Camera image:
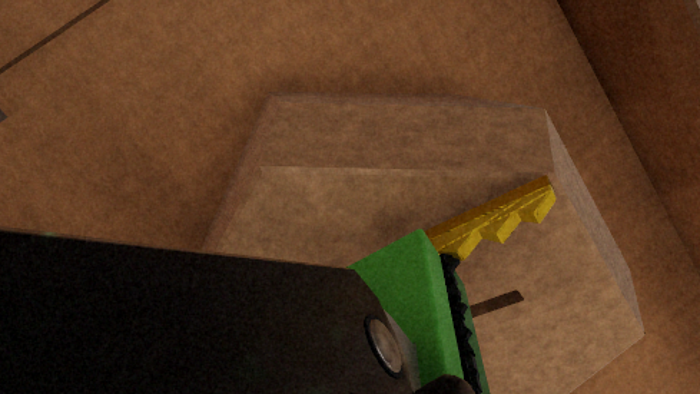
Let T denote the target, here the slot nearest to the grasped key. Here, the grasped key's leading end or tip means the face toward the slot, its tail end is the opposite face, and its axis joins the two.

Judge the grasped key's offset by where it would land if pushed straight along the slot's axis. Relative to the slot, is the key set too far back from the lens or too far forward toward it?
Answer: Too far forward toward the lens, 31 mm.
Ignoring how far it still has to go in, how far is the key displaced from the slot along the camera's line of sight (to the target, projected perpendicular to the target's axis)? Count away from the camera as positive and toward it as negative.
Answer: -31 mm
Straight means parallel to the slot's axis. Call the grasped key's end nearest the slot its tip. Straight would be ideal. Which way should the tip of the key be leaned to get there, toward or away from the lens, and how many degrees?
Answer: Toward the lens, 11°
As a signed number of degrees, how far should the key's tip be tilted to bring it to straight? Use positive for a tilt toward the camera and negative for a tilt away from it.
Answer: +11°
